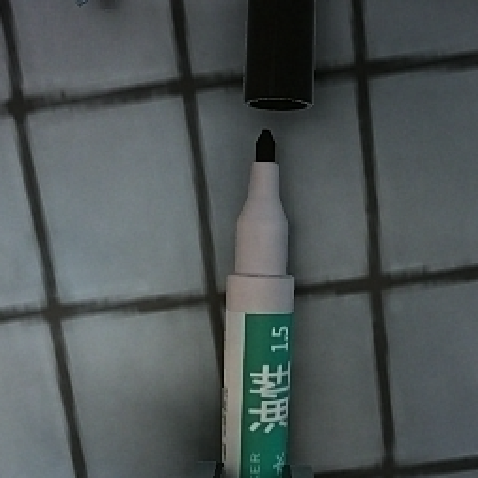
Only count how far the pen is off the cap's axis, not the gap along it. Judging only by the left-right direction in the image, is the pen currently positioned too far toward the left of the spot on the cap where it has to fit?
Yes
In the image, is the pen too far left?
Yes
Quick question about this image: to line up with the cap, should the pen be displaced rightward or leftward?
It should be displaced rightward.
